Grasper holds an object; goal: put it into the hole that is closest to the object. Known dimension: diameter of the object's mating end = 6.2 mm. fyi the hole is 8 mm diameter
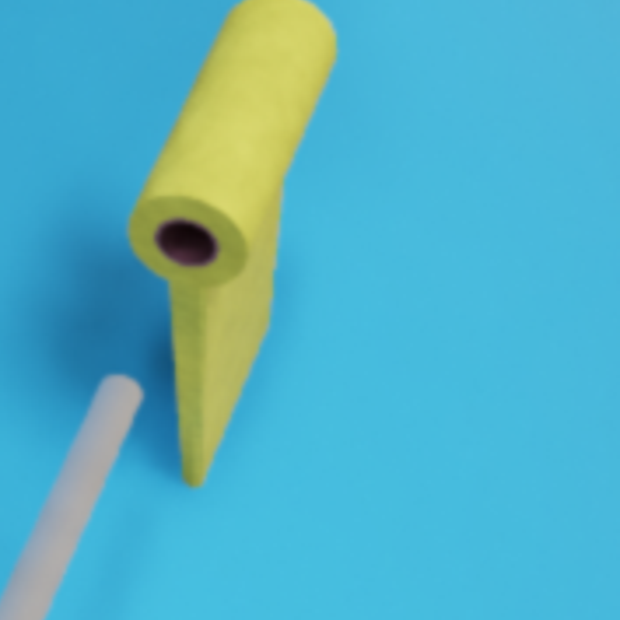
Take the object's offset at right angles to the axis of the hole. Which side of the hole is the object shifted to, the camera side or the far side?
The far side, 5.5 mm.
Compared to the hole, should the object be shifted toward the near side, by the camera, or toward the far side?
Toward the near side, 5.5 mm.
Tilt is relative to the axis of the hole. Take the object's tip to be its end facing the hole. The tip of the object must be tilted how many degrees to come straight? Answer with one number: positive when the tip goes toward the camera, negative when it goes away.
+9°
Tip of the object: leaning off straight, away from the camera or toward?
Away
